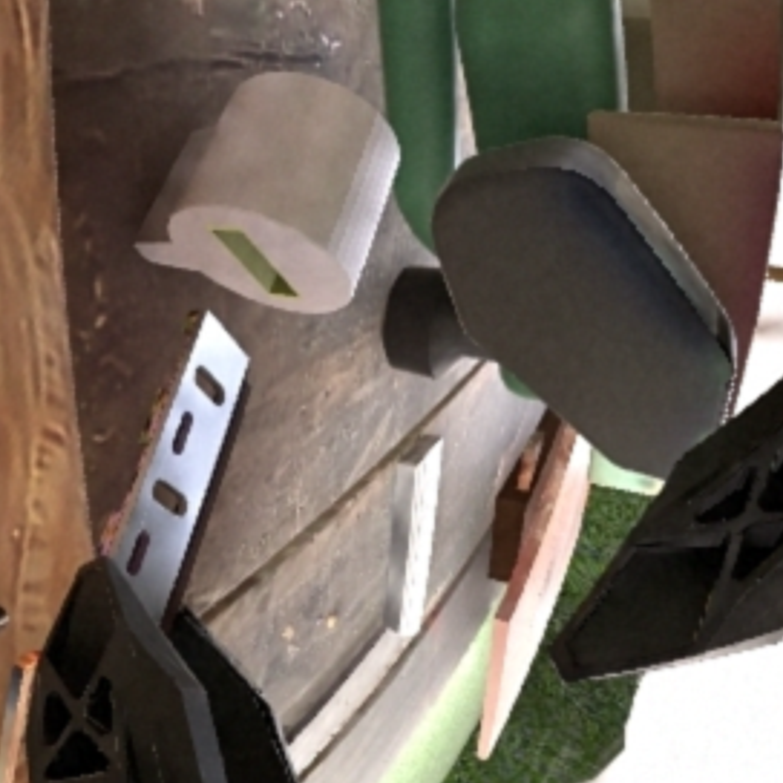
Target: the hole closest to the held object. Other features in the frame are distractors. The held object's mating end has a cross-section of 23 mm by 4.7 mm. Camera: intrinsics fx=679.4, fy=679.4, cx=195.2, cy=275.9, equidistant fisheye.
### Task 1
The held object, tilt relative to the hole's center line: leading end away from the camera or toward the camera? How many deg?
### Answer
Away, 12°

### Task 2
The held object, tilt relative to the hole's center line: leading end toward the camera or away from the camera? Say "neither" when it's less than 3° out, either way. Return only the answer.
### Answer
Away
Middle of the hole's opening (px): (257, 264)
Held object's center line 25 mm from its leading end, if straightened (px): (178, 445)
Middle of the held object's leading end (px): (225, 340)

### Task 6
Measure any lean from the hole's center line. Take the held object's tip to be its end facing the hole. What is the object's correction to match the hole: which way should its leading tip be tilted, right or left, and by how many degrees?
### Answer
Right, 4 degrees

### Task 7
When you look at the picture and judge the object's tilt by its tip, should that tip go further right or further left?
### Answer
The tip should go further right.
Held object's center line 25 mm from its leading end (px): (189, 443)
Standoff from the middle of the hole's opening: 19.6 mm
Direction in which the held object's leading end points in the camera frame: [0.31, -0.78, 0.54]
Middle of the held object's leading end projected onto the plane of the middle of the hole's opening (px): (258, 264)
